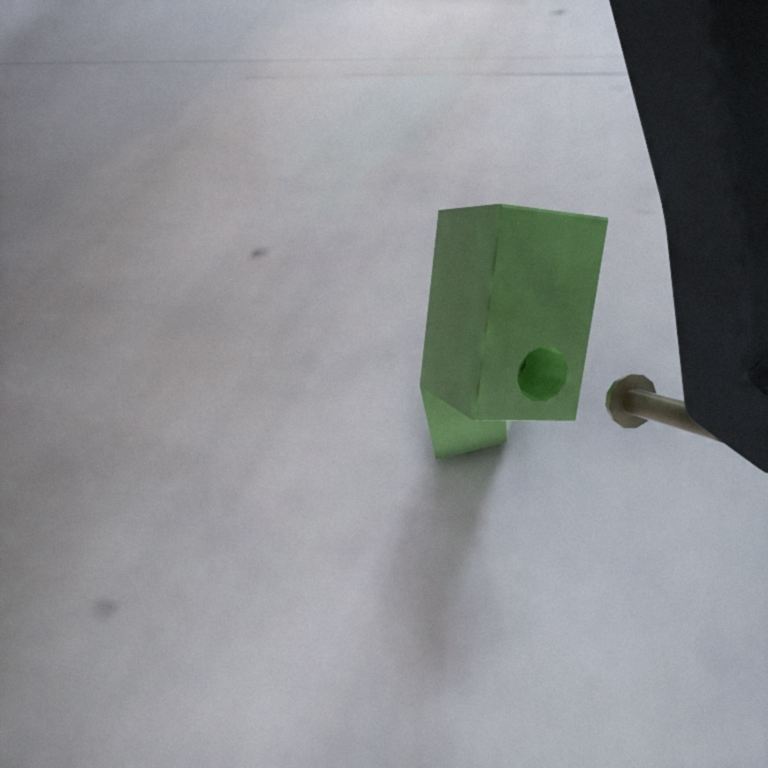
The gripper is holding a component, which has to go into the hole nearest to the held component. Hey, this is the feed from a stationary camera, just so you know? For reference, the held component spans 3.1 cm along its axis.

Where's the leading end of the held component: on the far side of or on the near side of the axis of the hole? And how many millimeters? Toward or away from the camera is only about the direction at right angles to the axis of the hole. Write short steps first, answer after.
Leading end at (622, 398), hole at (542, 374)
Gap along the axis ≈ 28.7 mm
Pushed straight in, it lands at (541, 368)
Its miss has a component of 4.0 px to the near side
Scale that way ≈ 3.65 px/mm
Offset = 4.0 / 3.65 = 1.1 mm
Answer: Near side, 1.1 mm
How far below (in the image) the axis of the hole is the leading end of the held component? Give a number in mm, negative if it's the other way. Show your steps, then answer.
Leading end at (622, 398), hole at (542, 374)
Gap along the axis ≈ 28.7 mm
Pushed straight in, it lands at (541, 368)
Its miss has a component of 5.4 px toward the top of the picture
Scale that way ≈ 4.32 px/mm
Offset = 5.4 / 4.32 = 1.2 mm
Answer: -1.2
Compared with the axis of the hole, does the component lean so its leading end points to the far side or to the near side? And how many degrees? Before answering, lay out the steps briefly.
If it were straight, the component would be seen about 41° from end-on
It's seen about 38° from end-on
Its tail end leans 41 - 38 = 3° to the near side, so its leading end points to the far side
Answer: Far side, 3°
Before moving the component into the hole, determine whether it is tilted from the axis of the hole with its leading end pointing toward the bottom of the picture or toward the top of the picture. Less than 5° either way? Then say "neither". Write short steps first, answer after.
Leading end at (622, 398)
10 mm back along its center line: (660, 408)
If it were straight, that would be at (661, 412)
The difference has a component of 3.4 px toward the top of the picture
At about 5.82 px/mm, that's 3.4 / 5.82 = 0.6 mm
Its tail end leans asin(0.6 / 10) = 3° that way, so its leading end points toward the bottom of the picture
Answer: neither
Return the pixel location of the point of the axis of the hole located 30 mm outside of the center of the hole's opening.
(629, 408)
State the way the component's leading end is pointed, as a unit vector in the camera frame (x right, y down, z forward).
[-0.27, -0.15, 0.95]
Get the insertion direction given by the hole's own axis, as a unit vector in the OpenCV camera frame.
[-0.30, -0.23, 0.93]
